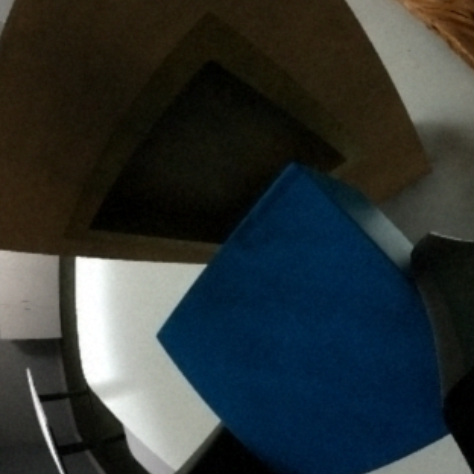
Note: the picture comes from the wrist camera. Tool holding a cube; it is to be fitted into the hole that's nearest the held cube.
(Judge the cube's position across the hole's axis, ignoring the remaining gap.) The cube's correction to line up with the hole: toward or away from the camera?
Toward
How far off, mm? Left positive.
-6 mm
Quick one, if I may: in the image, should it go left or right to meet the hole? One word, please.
left
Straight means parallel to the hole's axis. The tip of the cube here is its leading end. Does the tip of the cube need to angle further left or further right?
Further right
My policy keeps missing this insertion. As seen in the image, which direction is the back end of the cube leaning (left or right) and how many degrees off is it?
Right, 19 degrees
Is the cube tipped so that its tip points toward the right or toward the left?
Its tip points toward the left.
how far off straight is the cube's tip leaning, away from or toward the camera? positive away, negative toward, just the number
-3°
